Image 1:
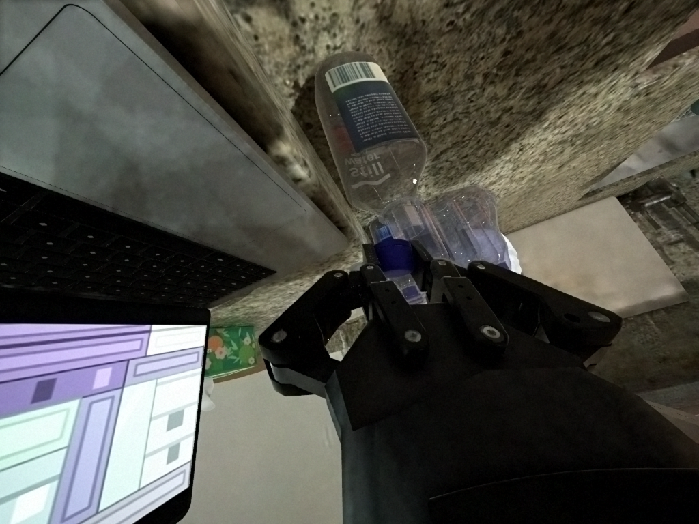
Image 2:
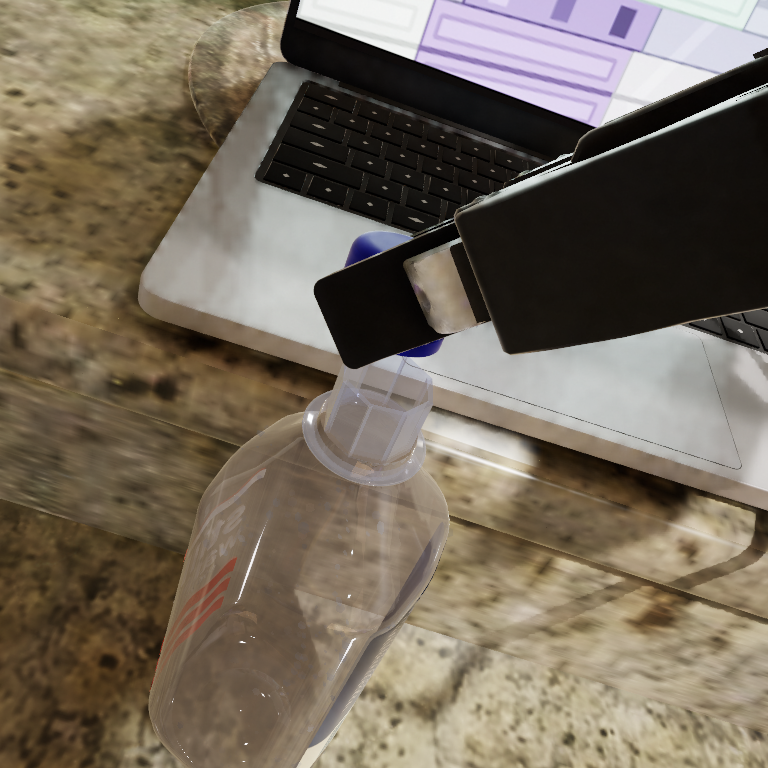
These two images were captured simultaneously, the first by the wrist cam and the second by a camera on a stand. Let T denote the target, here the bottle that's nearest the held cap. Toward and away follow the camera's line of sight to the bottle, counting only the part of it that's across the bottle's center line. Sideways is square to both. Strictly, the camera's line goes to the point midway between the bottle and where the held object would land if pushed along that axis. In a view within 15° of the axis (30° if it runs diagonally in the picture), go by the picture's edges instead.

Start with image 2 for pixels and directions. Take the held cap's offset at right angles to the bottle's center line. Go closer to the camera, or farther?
Closer.

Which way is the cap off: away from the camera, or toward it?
away

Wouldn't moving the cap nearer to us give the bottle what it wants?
Yes

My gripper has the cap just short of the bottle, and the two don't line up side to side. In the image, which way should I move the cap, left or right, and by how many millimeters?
Right, 6 mm

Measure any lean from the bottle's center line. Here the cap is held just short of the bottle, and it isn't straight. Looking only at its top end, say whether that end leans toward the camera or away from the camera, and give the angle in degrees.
Away from the camera, 12.6°

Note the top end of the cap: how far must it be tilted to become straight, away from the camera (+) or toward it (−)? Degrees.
-12.6°
